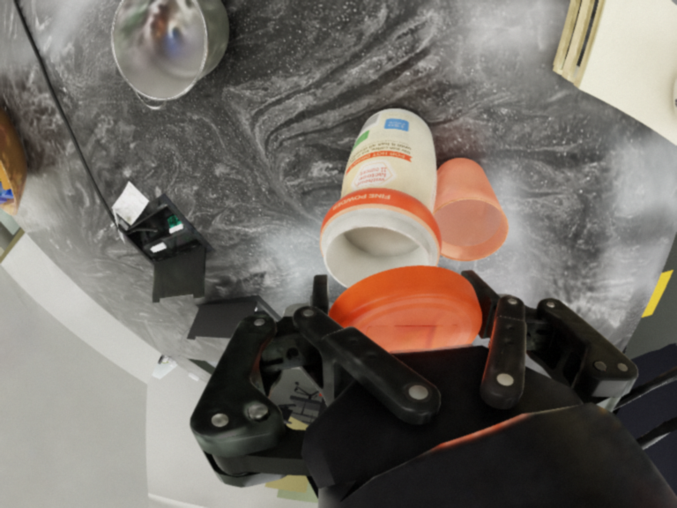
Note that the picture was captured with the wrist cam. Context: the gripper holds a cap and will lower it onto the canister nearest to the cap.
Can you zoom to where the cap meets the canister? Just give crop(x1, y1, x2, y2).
crop(220, 70, 510, 360)
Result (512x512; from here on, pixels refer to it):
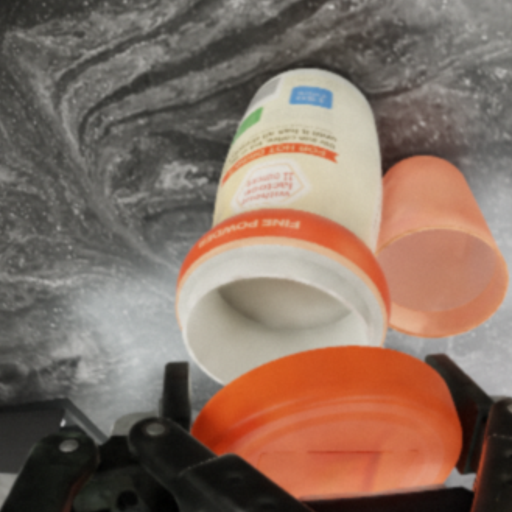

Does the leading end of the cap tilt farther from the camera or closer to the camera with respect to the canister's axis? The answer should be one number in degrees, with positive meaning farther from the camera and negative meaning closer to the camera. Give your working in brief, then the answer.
Leading end at (323, 440)
10 mm back along its center line: (329, 470)
If it were straight, that would be at (319, 471)
The difference has a component of 1.5 px closer to the camera
At about 1.79 px/mm, that's 1.5 / 1.79 = 0.8 mm
Its back end leans asin(0.8 / 10) = 5° that way, so its leading end points farther from the camera
So: 5

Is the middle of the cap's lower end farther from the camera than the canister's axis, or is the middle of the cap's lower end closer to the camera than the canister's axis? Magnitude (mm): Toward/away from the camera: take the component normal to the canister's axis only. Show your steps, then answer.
Leading end at (323, 440), canister at (275, 346)
Gap along the axis ≈ 37.9 mm
Pushed straight on, it lands at (333, 339)
Its miss has a component of 14.7 px closer to the camera
Scale that way ≈ 2.04 px/mm
Offset = 14.7 / 2.04 = 7.2 mm
So: 7.2 mm closer

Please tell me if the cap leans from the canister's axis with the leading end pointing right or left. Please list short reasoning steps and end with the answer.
Leading end at (323, 440)
10 mm back along its center line: (329, 470)
If it were straight, that would be at (319, 471)
The difference has a component of 9.1 px right
At about 3.72 px/mm, that's 9.1 / 3.72 = 2.4 mm
Its back end leans asin(2.4 / 10) = 14° that way, so its leading end points left
So: left

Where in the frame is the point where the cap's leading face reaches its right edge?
(445, 430)

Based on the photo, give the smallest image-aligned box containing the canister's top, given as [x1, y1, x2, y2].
[183, 272, 372, 403]

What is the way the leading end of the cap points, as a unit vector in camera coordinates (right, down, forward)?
[-0.03, -0.67, 0.74]

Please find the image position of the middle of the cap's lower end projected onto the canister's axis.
(257, 444)

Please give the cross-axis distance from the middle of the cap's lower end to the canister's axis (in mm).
19.7
